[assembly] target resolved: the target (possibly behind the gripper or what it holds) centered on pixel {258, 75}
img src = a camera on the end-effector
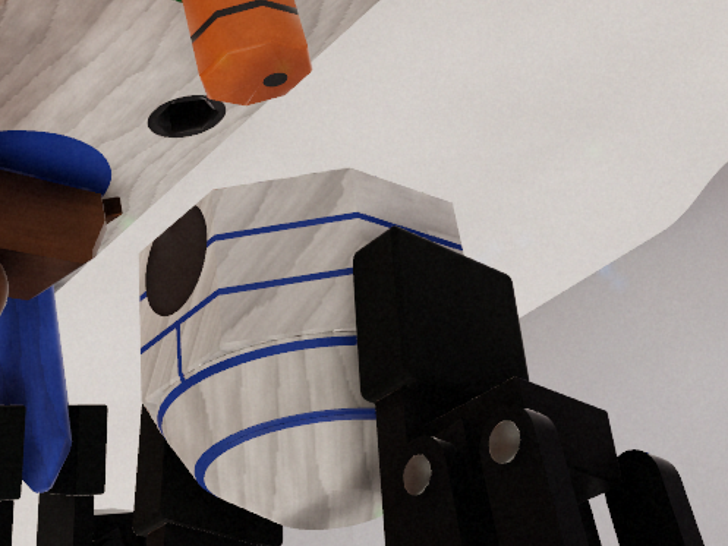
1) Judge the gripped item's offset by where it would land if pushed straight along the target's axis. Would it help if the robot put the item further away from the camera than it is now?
No
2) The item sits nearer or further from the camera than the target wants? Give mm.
Further, 2.2 mm.
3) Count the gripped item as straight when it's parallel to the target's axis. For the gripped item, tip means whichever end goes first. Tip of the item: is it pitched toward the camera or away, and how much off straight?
Away, 6.6°
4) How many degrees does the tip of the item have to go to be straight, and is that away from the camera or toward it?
6.6°, toward the camera
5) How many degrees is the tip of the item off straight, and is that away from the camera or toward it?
6.6°, away from the camera
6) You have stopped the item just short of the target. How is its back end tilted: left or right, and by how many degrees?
Left, 6.6°
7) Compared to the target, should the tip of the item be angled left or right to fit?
Left.
